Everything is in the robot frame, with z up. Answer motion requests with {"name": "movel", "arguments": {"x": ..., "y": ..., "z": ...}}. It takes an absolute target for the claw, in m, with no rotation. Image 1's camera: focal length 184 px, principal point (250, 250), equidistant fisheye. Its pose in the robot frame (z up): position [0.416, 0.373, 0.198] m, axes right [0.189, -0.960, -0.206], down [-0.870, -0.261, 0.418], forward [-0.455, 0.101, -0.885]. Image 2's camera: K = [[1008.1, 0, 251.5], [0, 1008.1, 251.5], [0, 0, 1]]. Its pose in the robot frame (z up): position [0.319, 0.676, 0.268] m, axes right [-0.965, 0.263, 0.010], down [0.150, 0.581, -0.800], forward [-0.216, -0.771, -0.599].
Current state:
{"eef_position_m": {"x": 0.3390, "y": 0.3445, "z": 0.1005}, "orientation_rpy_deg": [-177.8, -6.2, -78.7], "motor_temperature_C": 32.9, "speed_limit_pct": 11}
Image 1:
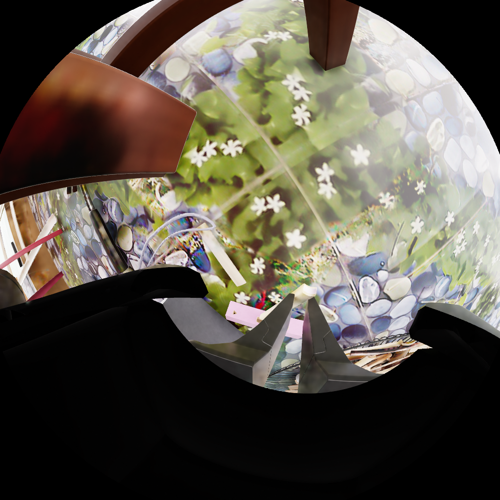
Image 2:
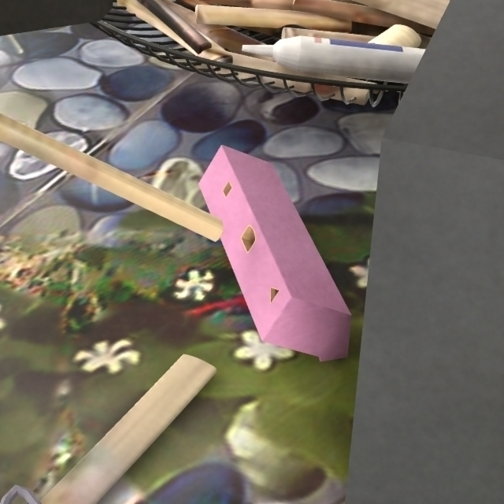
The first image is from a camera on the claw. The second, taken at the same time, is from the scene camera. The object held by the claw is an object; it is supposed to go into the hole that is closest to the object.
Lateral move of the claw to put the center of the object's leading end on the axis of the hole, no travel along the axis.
{"name": "movel", "arguments": {"x": 0.3382, "y": 0.3461, "z": 0.1018}}
